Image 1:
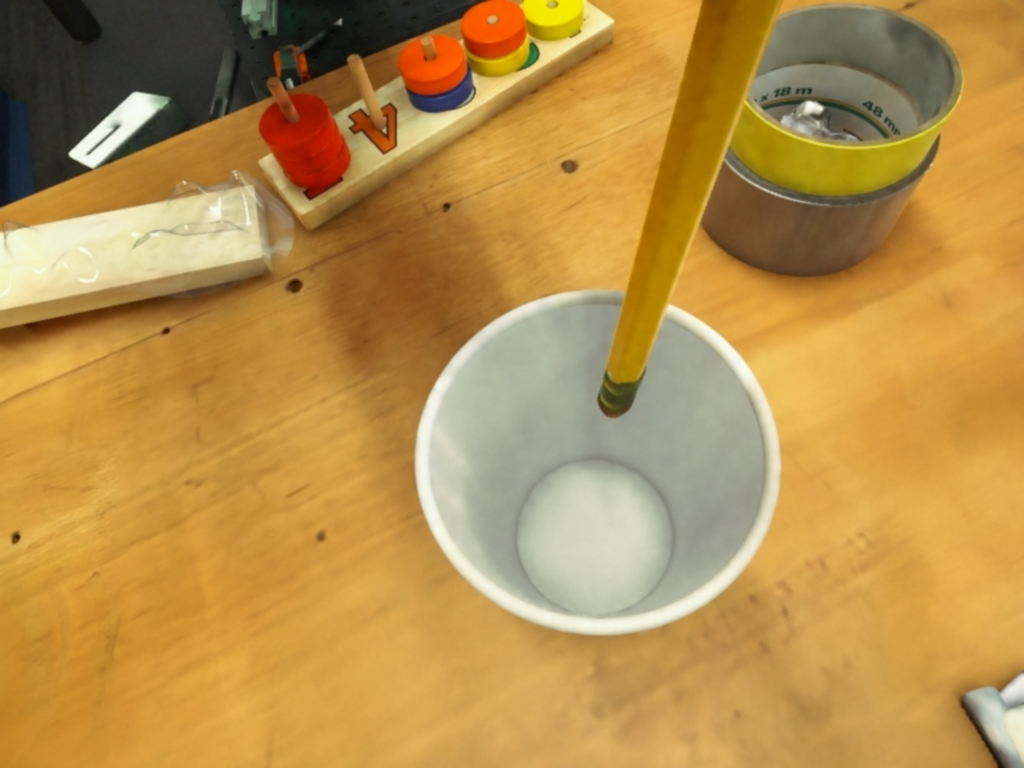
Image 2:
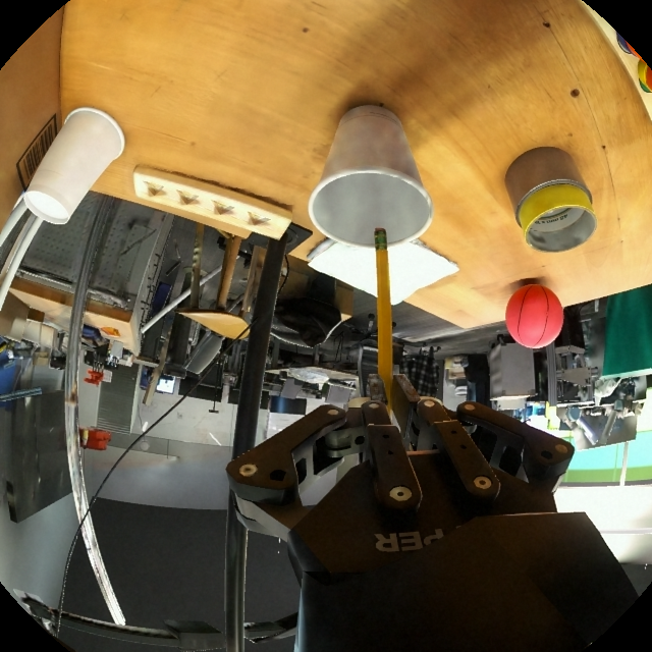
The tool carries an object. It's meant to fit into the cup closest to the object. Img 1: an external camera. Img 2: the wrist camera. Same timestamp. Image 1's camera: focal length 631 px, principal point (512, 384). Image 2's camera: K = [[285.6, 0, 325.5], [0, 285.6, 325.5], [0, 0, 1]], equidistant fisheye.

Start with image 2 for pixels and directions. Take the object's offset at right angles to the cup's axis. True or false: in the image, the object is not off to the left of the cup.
True
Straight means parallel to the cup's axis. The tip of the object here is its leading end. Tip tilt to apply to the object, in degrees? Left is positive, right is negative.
-4°
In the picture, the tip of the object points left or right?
left
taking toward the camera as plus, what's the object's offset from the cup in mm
-3.4 mm
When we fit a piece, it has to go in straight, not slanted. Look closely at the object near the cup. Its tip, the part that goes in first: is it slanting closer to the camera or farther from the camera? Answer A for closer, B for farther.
A
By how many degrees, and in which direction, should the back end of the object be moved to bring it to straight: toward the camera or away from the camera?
6°, toward the camera
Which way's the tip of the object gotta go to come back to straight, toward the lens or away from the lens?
Away
